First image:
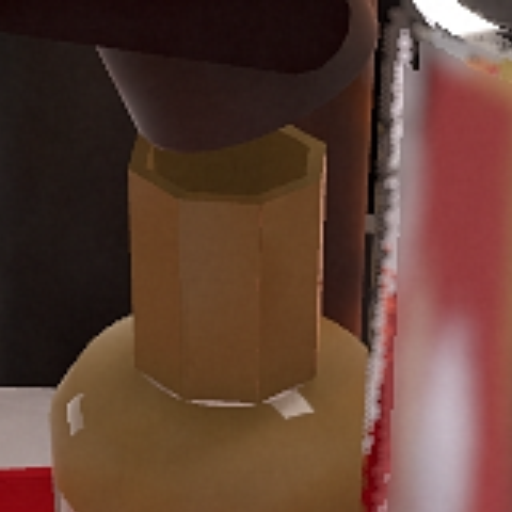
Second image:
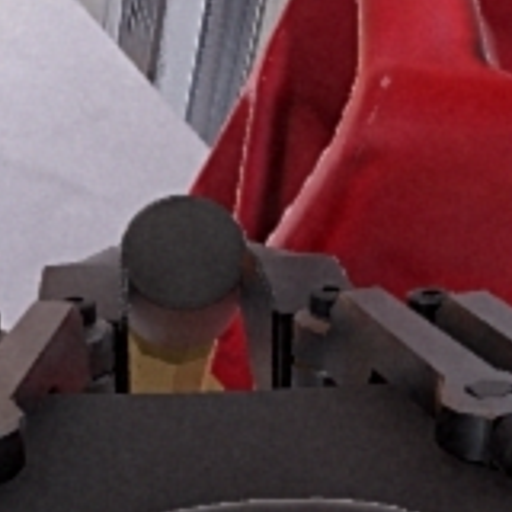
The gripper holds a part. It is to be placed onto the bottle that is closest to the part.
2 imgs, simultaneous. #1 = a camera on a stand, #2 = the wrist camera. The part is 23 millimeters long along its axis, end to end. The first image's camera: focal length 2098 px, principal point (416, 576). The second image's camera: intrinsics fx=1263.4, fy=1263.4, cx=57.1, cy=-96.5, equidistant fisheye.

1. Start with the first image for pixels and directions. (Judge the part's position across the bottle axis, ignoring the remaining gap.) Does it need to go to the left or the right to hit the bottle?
left

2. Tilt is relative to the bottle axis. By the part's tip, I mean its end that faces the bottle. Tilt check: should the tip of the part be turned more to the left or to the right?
left

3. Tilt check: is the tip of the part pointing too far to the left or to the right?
right

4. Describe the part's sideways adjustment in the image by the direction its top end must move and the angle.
Right, 24°
